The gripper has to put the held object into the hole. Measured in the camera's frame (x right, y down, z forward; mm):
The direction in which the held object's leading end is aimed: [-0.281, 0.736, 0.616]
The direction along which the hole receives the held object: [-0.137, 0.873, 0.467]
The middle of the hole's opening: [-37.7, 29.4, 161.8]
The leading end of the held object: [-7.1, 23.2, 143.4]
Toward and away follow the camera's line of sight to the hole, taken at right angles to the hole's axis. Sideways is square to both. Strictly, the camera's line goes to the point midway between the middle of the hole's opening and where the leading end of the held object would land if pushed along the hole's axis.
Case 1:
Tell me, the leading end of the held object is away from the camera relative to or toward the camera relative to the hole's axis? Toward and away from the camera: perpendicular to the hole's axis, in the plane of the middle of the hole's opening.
toward
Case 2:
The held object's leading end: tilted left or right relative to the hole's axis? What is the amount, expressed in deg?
left, 7.8 degrees
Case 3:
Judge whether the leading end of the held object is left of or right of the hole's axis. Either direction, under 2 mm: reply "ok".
right
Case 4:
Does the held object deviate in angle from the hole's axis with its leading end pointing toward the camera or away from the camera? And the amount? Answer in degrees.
away, 12.0 degrees
